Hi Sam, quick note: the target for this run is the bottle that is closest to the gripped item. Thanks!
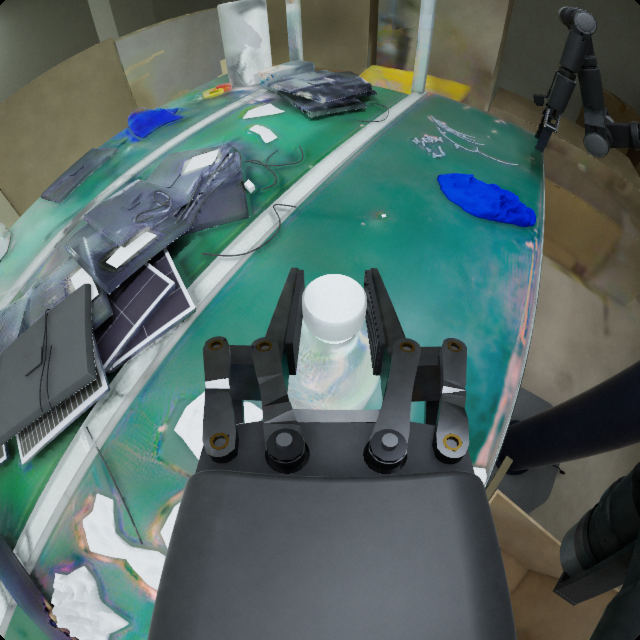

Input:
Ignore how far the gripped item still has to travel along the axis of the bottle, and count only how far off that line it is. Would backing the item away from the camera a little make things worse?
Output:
No

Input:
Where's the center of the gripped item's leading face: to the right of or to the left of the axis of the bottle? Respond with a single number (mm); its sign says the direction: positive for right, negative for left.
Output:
0

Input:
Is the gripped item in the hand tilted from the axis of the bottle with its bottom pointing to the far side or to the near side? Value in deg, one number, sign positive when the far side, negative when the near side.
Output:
-3

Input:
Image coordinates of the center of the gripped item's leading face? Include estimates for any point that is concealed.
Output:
(334,314)

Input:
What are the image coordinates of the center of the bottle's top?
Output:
(333,321)

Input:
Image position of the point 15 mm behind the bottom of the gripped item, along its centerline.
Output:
(334,299)

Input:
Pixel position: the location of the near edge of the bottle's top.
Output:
(333,344)

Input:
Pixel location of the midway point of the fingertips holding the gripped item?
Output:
(334,284)

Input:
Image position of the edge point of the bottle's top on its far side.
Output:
(334,300)

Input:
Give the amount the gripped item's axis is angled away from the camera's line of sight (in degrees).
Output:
33°

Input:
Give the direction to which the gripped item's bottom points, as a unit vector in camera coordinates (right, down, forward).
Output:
[0.02, 0.53, 0.85]

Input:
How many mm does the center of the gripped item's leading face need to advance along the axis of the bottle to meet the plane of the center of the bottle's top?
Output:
12 mm

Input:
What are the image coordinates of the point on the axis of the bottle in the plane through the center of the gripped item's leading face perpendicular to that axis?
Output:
(334,311)
